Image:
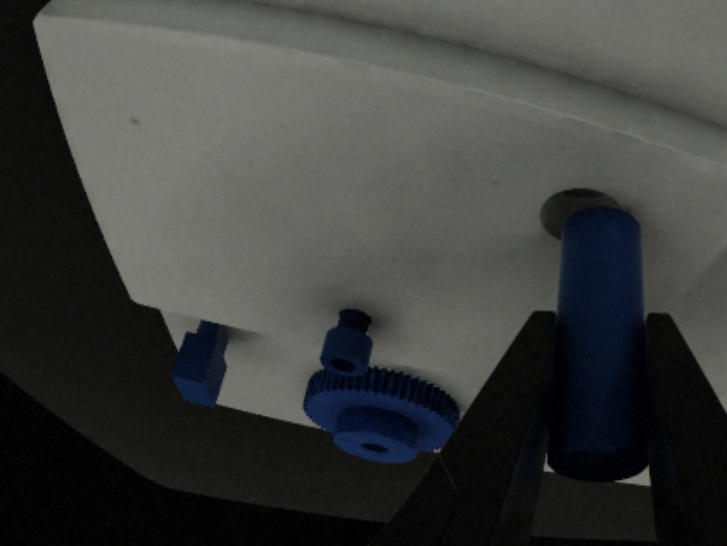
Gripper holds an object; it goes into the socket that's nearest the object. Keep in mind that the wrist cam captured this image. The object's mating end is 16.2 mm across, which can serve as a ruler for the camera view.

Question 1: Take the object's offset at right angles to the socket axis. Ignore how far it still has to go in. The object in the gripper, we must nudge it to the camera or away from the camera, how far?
To the camera, 2.1 mm.
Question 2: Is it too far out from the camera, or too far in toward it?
Too far out from the camera, 2.1 mm.
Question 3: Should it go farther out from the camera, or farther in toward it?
Farther in toward the camera, 2.1 mm.
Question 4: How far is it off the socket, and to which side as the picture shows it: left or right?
4.1 mm to the right
